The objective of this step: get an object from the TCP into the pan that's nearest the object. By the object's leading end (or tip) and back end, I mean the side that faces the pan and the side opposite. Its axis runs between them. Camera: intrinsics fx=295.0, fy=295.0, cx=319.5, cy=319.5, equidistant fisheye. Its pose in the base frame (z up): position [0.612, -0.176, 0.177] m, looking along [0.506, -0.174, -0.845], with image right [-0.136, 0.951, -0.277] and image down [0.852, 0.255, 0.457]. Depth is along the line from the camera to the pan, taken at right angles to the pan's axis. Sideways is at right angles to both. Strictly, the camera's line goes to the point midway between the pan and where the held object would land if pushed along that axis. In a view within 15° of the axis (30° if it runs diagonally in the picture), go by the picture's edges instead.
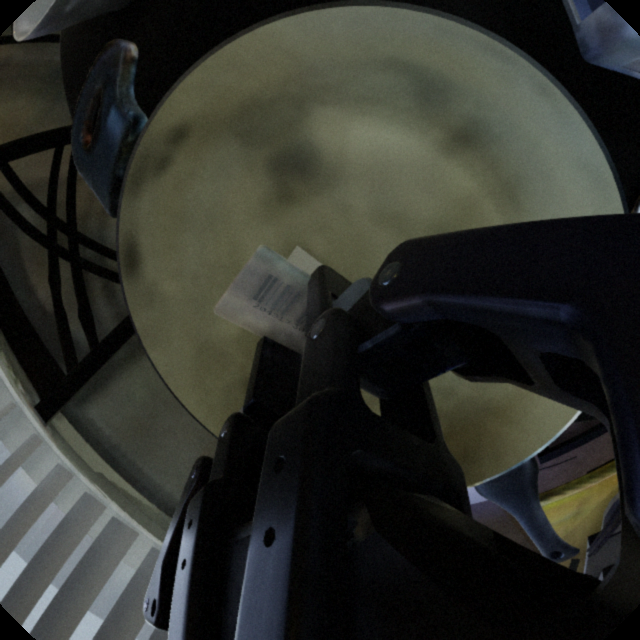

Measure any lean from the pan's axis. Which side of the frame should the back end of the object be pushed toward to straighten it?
Left
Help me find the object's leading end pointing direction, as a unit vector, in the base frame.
[-0.09, -0.39, -0.92]
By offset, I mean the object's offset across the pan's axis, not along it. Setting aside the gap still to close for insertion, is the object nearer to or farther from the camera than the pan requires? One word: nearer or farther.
nearer
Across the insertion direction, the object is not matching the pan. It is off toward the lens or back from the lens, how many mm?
Toward the lens, 10.1 mm.
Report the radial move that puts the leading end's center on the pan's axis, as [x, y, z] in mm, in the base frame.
[11.9, 5.7, 0.0]
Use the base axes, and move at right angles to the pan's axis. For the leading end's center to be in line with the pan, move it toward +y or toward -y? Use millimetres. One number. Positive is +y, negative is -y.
5.7
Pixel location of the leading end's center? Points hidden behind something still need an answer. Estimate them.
[319, 324]
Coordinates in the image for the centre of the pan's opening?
[337, 335]
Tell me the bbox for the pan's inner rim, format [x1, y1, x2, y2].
[120, 8, 629, 497]
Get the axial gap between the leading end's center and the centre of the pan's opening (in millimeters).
14.1 mm
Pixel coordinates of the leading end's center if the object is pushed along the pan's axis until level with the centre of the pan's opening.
[329, 308]
